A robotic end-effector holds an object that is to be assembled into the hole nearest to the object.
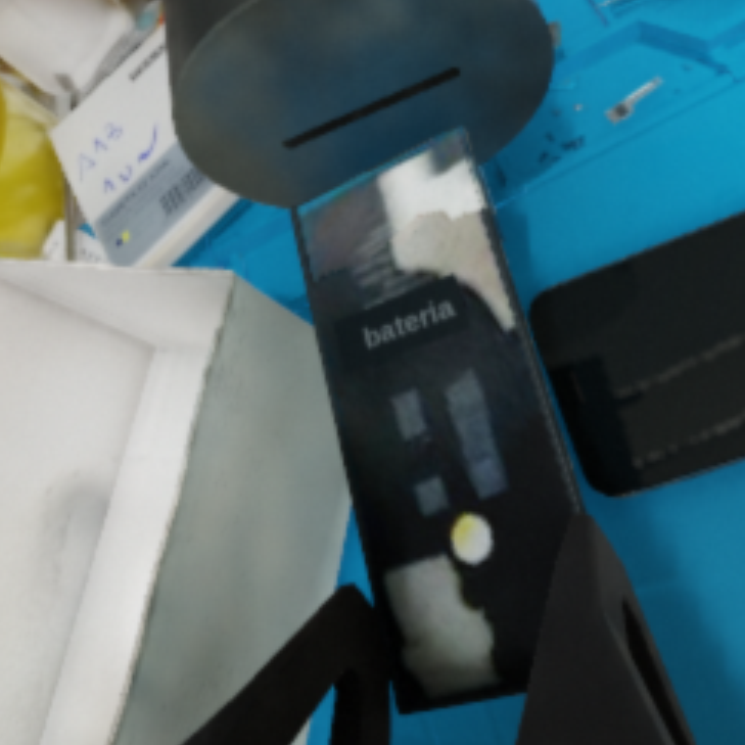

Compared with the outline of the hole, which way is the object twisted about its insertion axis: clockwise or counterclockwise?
It's twisted counterclockwise.
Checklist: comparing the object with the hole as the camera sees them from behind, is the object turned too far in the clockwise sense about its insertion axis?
No
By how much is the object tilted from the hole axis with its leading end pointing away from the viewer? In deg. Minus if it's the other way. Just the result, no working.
-8
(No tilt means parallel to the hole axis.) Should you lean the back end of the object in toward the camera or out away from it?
toward
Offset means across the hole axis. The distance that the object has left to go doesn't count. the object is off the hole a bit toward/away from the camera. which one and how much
toward, 4 mm
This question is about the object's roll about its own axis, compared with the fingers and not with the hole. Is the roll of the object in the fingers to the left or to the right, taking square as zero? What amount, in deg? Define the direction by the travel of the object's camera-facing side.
0°
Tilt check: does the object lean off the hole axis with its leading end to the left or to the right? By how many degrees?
Left, 1°
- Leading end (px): (372, 168)
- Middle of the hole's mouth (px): (369, 109)
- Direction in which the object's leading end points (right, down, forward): [-0.24, -0.90, 0.37]
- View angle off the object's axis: 65°
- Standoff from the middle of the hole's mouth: 20 mm
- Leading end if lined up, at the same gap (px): (385, 175)
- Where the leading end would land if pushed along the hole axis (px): (357, 101)
